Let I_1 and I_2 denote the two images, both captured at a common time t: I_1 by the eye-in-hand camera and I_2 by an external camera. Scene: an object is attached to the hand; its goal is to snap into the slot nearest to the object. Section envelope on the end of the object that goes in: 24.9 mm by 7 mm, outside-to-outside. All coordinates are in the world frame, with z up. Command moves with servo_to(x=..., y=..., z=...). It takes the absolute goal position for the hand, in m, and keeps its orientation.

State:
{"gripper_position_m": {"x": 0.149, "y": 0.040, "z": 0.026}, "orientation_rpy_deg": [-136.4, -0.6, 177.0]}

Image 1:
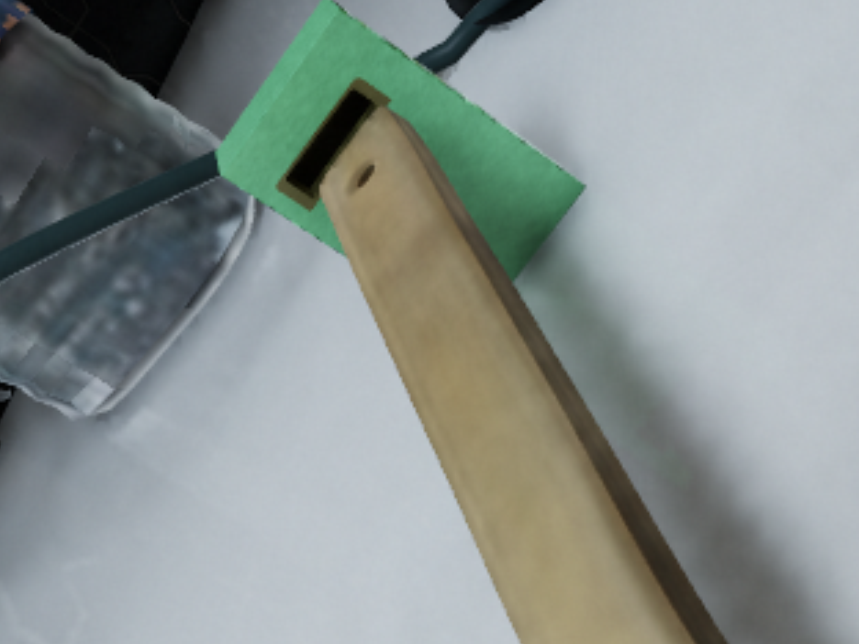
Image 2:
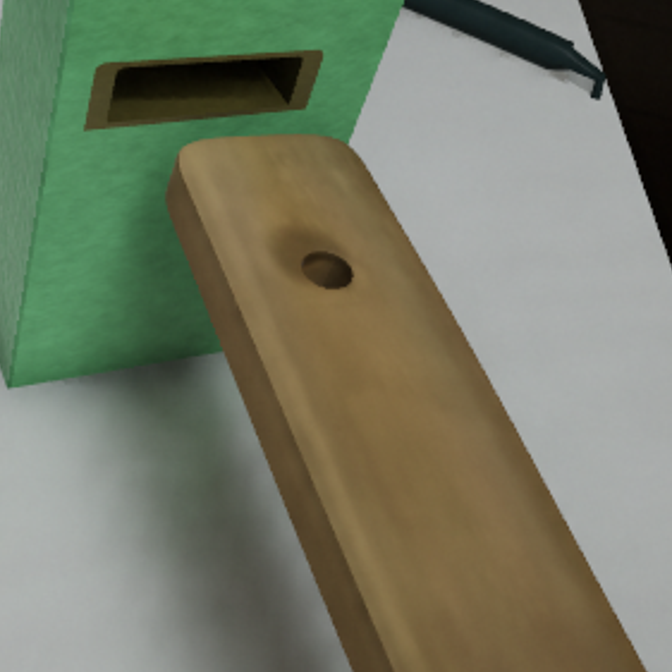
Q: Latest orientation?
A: [-136.4, -0.6, 177.0]

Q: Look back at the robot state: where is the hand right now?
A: {"x": 0.149, "y": 0.040, "z": 0.026}

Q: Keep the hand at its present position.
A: servo_to(x=0.149, y=0.040, z=0.026)
